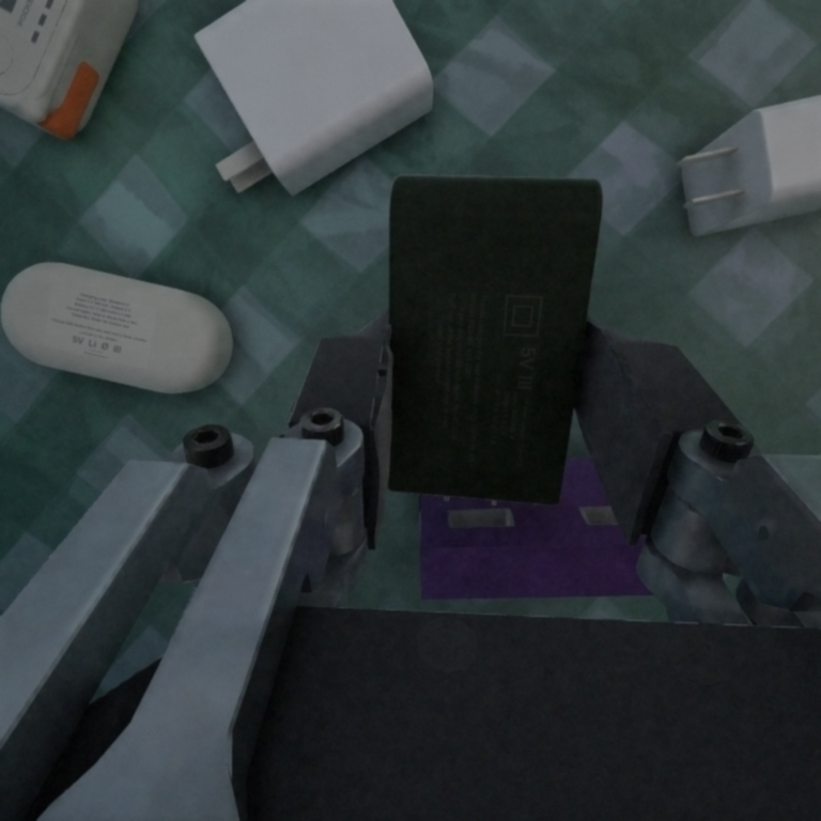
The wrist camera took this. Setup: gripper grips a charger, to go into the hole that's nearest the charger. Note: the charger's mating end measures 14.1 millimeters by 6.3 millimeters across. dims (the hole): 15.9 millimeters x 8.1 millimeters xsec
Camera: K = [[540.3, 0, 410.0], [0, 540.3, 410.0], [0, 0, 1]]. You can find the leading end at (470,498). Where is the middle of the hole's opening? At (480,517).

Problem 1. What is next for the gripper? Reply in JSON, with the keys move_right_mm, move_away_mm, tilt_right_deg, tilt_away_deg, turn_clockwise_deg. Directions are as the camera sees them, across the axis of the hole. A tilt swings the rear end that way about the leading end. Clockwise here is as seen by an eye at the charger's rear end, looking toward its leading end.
{"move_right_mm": 2.8, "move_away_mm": 2.6, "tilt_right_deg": -3, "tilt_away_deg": 0, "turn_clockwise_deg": -7}
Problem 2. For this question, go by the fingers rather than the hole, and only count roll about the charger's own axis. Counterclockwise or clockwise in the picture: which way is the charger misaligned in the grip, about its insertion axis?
clockwise
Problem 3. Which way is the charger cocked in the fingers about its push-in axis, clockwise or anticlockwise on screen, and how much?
clockwise, 5.3°
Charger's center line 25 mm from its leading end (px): (476,413)
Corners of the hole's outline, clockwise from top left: (451,510), (506,509), (511,525), (452,526)
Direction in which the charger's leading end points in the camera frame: [-0.02, 0.93, 0.38]
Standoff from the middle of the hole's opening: 8 mm
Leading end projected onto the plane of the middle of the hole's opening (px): (470,522)
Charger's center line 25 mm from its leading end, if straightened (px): (470,413)
